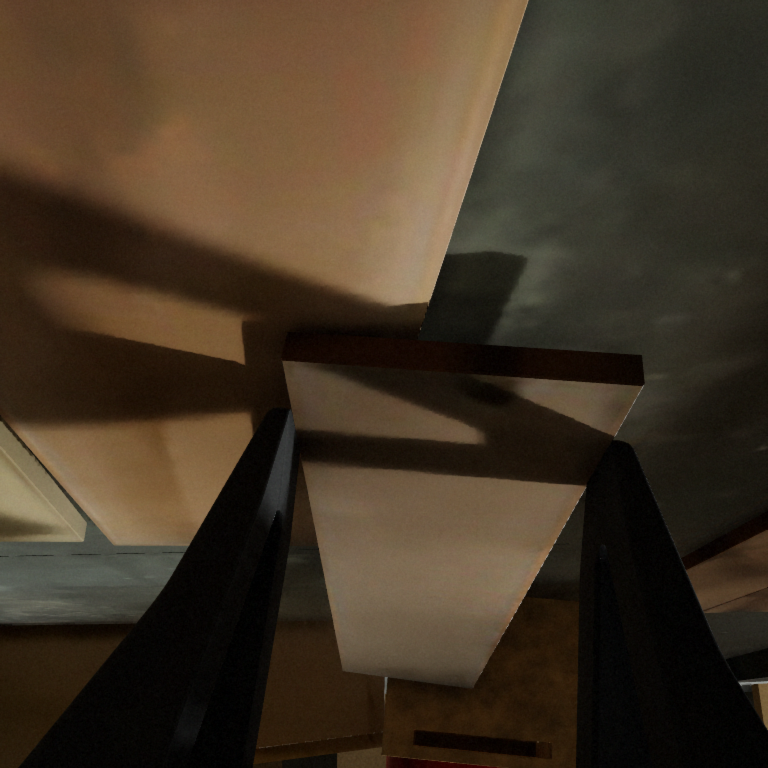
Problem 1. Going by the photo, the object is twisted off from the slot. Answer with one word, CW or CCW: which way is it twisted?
CW
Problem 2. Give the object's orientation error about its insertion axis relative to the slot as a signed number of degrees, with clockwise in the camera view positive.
2°
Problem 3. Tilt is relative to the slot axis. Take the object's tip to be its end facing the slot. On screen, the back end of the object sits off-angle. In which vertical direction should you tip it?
Down
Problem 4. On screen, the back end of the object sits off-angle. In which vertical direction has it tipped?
Up
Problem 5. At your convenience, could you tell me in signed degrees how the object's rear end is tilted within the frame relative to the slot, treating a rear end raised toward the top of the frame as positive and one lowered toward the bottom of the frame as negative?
+6°
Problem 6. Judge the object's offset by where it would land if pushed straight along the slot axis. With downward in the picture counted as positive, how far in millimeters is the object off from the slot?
-25.4 mm
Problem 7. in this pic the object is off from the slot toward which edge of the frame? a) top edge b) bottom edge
a
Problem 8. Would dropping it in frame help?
Yes
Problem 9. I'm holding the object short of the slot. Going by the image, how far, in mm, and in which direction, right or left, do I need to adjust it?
28.7 mm, right
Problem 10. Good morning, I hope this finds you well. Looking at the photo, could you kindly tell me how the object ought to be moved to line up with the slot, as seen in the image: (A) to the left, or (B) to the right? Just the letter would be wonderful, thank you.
B
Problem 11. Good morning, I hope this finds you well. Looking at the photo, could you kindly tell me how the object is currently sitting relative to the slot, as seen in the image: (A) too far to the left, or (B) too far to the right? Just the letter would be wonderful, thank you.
A
